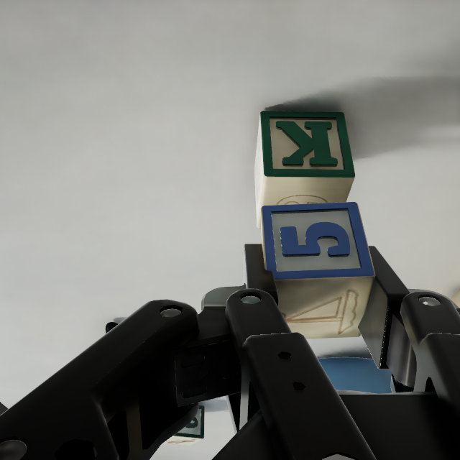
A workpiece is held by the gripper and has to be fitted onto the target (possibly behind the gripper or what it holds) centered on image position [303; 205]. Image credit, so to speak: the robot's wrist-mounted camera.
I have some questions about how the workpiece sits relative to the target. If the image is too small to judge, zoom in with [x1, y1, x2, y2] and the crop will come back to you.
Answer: [210, 130, 430, 350]
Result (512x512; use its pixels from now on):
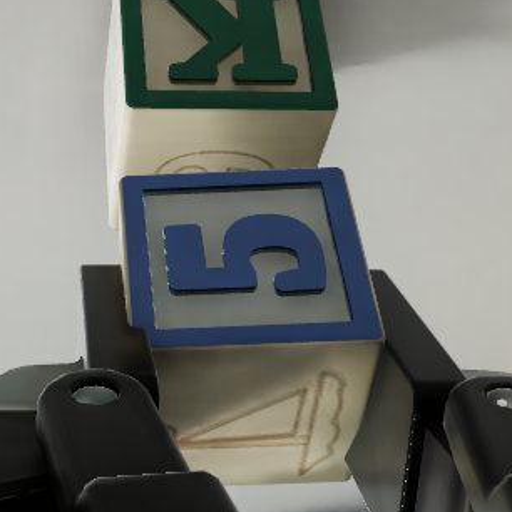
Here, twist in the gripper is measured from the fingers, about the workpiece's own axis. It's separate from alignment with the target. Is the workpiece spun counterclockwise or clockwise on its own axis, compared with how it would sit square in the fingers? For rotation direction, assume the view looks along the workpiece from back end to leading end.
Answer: counterclockwise
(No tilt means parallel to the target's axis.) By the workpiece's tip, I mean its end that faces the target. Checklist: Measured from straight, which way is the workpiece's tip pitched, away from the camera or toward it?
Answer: The tip is pitched 8.9° away from the camera.
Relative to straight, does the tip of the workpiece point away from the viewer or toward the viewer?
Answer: away
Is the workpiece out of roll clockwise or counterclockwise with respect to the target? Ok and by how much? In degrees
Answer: 4.3 degrees counterclockwise
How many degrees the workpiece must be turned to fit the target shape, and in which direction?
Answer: 4.3° clockwise
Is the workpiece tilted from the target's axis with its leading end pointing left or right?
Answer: left
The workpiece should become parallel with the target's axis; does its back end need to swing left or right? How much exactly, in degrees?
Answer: 1.6 degrees left
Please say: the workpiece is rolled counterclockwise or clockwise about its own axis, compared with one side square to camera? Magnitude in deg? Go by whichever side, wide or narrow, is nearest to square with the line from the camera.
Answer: 8.6 degrees clockwise
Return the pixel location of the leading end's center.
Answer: [224, 247]
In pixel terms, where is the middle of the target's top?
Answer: [217, 175]
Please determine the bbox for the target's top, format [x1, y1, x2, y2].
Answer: [108, 106, 342, 234]
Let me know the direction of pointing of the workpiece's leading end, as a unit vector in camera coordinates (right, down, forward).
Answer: [-0.01, -0.74, 0.68]
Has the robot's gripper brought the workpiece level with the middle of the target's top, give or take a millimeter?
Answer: no
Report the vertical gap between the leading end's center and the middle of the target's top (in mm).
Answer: 12.8
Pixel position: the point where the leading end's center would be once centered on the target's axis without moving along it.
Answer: [225, 248]
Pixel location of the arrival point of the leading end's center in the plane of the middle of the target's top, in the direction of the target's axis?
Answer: [216, 174]
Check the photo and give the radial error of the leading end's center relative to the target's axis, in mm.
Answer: 0.3
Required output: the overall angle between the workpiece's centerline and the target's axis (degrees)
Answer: 9.1
